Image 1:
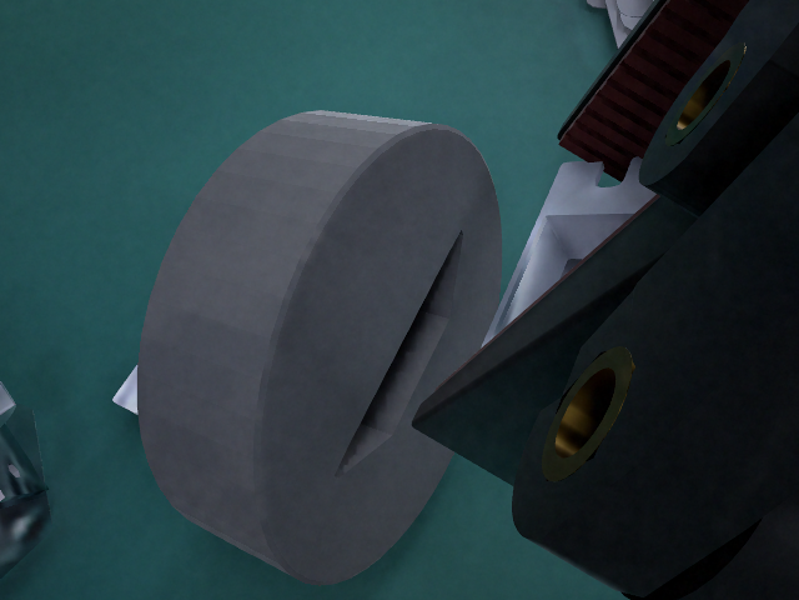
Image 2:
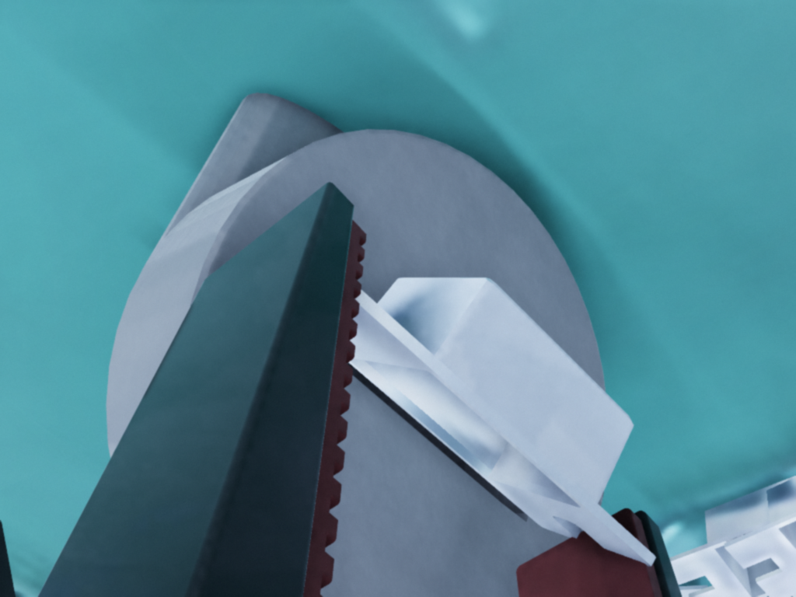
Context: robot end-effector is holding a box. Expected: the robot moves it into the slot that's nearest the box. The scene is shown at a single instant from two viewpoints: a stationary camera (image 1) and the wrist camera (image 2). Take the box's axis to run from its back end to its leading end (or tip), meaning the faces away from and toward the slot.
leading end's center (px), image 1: (523, 296)
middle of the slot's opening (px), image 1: (413, 358)
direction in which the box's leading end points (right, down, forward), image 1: [-0.79, -0.09, 0.61]
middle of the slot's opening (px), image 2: (435, 395)
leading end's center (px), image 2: (438, 382)
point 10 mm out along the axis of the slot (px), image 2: (474, 390)
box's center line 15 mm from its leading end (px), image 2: (499, 388)
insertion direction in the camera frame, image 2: [-0.64, 0.18, 0.75]
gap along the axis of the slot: 22 mm
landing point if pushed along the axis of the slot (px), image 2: (352, 396)
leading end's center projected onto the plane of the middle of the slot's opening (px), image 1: (429, 274)
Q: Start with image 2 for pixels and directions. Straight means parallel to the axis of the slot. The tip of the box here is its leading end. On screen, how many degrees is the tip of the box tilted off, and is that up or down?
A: 8°, up
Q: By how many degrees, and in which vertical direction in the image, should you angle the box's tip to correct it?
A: 8° down
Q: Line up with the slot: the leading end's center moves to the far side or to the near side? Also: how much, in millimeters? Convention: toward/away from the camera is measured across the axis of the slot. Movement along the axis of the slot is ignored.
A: 19 mm to the far side
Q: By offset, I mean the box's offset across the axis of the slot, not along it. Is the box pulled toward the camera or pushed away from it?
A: pulled
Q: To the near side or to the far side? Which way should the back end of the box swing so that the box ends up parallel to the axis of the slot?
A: far side
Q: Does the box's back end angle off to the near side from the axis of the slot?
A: yes
